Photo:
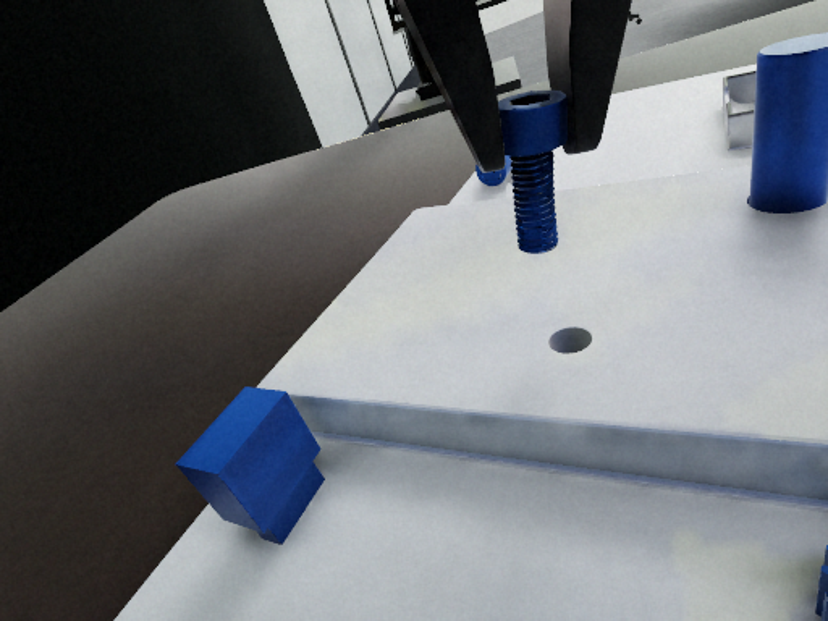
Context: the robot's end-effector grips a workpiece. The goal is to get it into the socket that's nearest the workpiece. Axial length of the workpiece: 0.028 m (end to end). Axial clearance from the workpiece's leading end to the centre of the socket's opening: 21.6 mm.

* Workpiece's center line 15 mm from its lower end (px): [533, 173]
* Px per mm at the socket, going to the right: 4.9
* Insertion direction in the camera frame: [0.30, 0.81, 0.50]
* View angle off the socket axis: 52°
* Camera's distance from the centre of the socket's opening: 11.5 cm
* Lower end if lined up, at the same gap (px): [553, 251]
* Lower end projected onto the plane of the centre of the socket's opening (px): [555, 331]
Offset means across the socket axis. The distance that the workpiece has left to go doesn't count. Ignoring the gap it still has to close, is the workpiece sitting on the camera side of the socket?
No
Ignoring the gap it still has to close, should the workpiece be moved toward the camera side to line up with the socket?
Yes
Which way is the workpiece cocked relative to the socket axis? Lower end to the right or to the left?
Left
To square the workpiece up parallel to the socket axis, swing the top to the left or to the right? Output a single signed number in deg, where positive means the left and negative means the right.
7
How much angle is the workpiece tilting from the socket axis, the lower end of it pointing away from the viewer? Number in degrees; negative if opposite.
0
